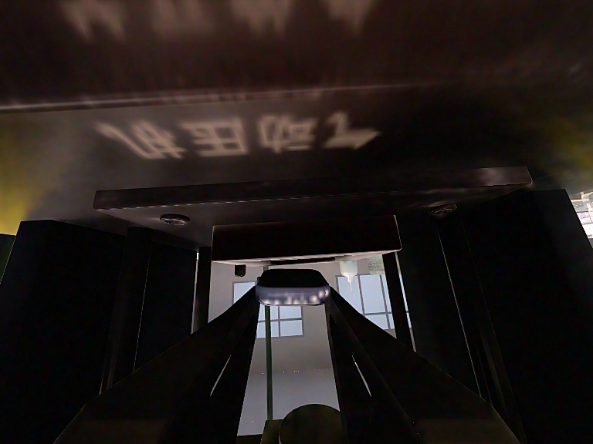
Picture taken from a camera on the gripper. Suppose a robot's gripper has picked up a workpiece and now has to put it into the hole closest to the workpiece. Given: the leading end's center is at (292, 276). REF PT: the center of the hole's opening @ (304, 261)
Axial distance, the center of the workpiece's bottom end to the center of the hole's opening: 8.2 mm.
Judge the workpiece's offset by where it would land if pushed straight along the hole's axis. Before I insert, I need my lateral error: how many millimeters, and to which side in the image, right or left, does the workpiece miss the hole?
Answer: 7.6 mm, left

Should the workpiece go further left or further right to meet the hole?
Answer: right

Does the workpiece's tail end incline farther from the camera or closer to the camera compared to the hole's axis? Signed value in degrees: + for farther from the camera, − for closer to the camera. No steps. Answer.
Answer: 13

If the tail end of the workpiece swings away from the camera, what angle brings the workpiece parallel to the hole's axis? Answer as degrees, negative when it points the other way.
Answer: -13

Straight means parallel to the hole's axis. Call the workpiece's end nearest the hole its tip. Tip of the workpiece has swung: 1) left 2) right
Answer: 2

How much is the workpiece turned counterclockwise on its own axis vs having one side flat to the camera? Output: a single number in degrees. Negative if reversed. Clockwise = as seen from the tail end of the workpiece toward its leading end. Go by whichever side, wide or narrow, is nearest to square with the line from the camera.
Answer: -2

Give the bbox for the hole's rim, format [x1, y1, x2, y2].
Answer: [255, 254, 356, 265]

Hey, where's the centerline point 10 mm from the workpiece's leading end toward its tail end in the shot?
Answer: (292, 293)

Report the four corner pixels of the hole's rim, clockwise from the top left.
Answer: (255, 260), (356, 254), (335, 261), (270, 265)

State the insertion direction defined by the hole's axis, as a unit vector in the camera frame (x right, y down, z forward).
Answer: [-0.06, -0.96, 0.26]

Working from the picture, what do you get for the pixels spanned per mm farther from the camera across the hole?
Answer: 0.1

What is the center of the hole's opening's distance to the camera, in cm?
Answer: 11.7 cm

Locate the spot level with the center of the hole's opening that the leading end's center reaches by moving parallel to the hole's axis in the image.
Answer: (291, 261)

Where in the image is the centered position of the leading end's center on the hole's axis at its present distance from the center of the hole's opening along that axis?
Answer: (305, 275)
